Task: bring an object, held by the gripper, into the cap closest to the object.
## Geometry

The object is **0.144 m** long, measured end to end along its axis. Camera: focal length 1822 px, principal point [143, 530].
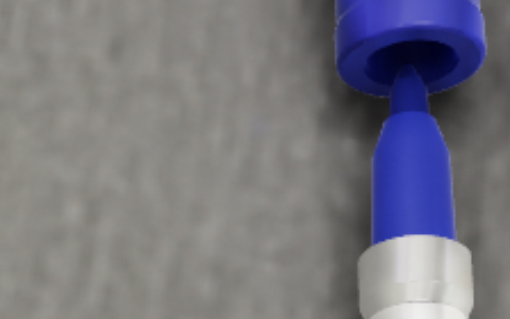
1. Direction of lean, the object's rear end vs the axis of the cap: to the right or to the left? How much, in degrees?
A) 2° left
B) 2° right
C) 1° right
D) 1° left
A

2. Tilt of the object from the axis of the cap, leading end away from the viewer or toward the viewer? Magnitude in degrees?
5° away
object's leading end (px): [407, 67]
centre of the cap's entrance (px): [410, 64]
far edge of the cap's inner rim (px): [412, 85]
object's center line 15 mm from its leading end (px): [412, 192]
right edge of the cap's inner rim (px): [456, 59]
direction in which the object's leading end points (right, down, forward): [0.01, -0.95, 0.32]
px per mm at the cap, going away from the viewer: 4.5
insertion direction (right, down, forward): [-0.03, -0.97, 0.25]

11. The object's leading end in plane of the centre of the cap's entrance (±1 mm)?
yes
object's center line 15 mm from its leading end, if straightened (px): [416, 197]
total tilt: 5°
